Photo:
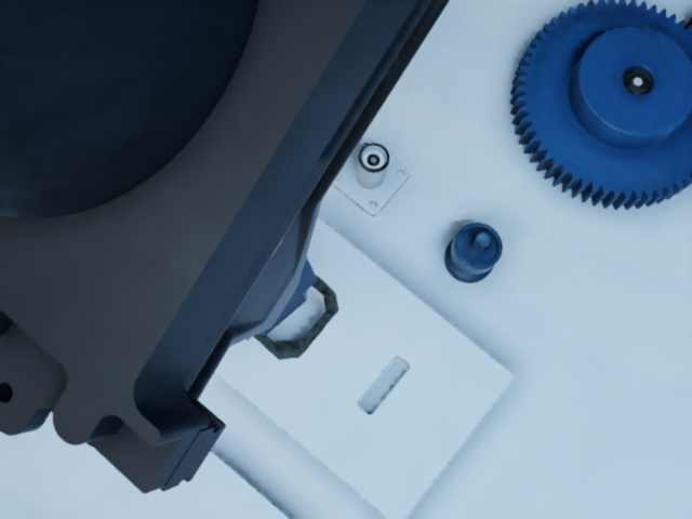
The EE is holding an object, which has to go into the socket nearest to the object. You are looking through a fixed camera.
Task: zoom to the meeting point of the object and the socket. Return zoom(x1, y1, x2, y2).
zoom(190, 250, 360, 420)
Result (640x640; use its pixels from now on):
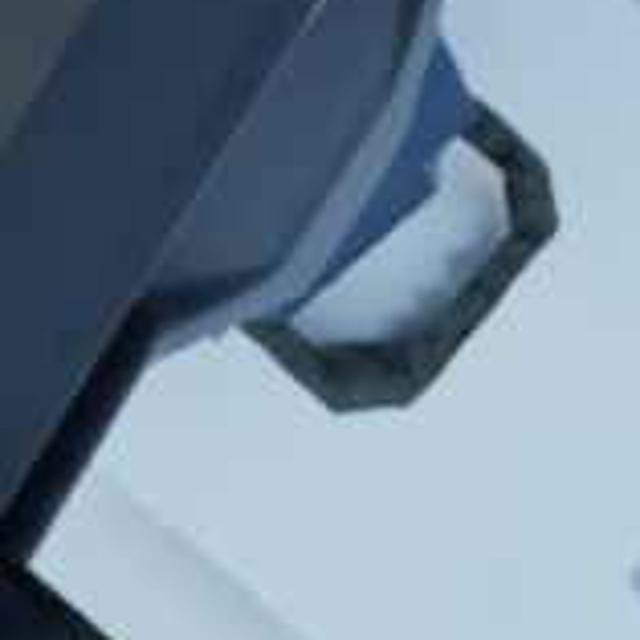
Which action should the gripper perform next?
Tilt the object's upper end 11 deg to the right and 6 deg toward the bottom of the picture, pivoting on its lower end. Move the object 5 mm to the right and 2 mm toward the top of the picture. Then guide it straight in.
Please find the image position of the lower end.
(323, 213)
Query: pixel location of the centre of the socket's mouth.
(404, 252)
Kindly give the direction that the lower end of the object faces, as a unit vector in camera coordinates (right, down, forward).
[0.13, 0.35, 0.93]
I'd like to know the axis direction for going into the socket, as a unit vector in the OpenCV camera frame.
[-0.05, 0.24, 0.97]
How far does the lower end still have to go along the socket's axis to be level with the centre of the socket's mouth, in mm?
Unclear when looking along the axis: about 5 to 31 mm. A side view would help.
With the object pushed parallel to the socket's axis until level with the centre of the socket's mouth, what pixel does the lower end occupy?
(329, 275)
